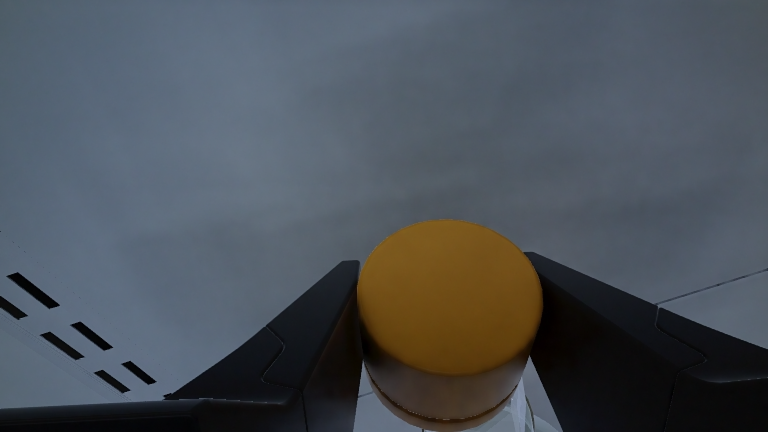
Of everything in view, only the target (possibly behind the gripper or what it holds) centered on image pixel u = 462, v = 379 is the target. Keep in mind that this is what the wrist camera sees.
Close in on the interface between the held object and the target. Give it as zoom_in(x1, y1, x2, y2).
zoom_in(310, 162, 580, 432)
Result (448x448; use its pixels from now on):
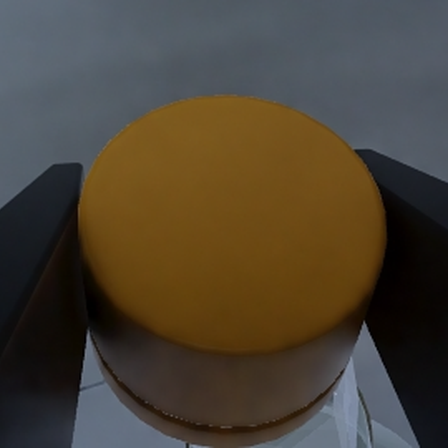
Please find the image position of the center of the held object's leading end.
(218, 316)
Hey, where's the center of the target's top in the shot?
(253, 360)
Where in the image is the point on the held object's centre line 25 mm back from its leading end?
(230, 209)
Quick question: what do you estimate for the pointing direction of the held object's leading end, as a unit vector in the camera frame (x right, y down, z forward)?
[0.04, 0.67, 0.74]
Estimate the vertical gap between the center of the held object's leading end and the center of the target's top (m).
0.0173 m
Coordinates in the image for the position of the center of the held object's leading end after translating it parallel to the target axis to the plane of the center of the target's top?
(240, 376)
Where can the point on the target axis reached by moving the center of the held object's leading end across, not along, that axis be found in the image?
(233, 299)
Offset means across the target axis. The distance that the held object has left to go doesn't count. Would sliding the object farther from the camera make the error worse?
No
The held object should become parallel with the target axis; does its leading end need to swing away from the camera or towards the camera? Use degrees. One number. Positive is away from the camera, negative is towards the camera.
-6
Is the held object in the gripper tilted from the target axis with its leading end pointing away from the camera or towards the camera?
away
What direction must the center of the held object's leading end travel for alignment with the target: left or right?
right
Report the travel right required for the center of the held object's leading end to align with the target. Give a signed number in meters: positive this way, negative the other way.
0.0026
